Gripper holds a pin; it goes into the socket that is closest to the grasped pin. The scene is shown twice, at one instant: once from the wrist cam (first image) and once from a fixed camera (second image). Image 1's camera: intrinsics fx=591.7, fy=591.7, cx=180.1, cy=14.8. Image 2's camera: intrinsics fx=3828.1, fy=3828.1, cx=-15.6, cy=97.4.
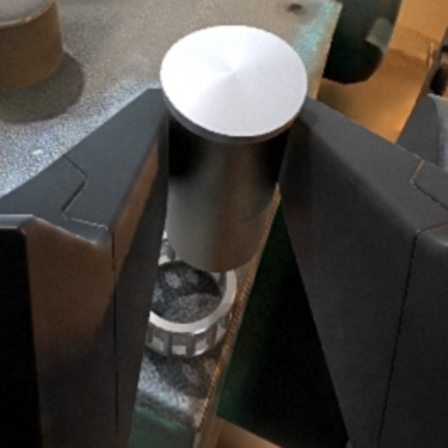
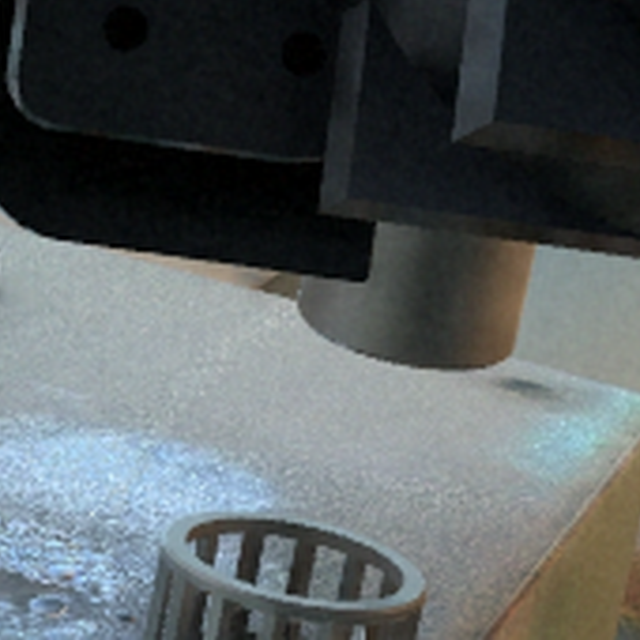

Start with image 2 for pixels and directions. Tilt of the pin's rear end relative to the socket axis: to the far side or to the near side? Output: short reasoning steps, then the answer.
Bottom at [404, 331]
10 mm back along its center line: [425, 227]
If it were straight, that would be at [426, 225]
The difference has a component of 1.6 px to the near side
At about 2.63 px/mm, that's 1.6 / 2.63 = 0.6 mm
Its rear end leans asin(0.6 / 10) = 3° that way, so its bottom points to the far side
So: Near side

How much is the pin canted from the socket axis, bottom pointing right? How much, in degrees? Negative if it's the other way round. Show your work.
Bottom at [404, 331]
10 mm back along its center line: [425, 227]
If it were straight, that would be at [426, 225]
The difference has a component of 0.1 px right
At about 11.27 px/mm, that's 0.1 / 11.27 = 0.0 mm
Its rear end leans asin(0.0 / 10) = 0° that way
So: 0
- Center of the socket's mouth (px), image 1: [182, 276]
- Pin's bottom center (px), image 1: [214, 224]
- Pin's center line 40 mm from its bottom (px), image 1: [230, 98]
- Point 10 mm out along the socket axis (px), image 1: [183, 254]
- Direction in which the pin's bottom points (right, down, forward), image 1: [-0.02, 0.73, 0.68]
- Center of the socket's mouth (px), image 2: [294, 558]
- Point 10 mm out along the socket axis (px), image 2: [315, 456]
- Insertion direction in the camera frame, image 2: [-0.17, 0.96, 0.22]
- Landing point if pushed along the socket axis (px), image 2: [355, 570]
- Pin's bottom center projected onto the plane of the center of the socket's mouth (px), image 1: [206, 280]
